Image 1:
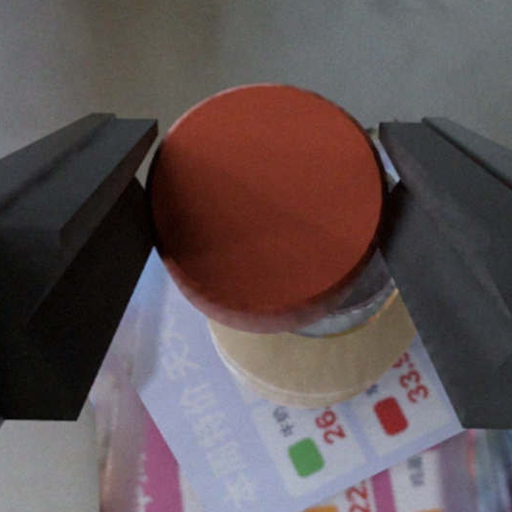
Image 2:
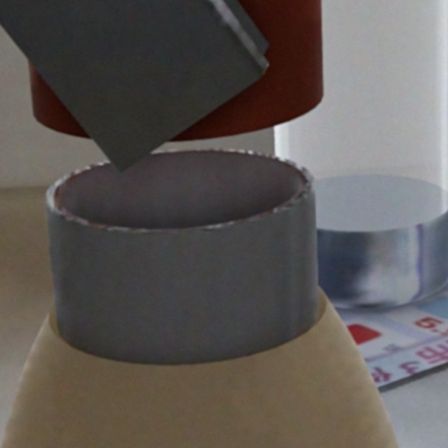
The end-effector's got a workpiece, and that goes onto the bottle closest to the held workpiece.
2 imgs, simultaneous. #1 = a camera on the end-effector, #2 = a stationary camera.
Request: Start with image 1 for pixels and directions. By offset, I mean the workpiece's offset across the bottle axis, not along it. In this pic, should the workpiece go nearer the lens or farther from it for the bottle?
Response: Farther

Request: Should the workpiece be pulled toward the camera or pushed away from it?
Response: pushed

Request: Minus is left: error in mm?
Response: -11.5 mm

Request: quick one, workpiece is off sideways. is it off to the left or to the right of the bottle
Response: to the left
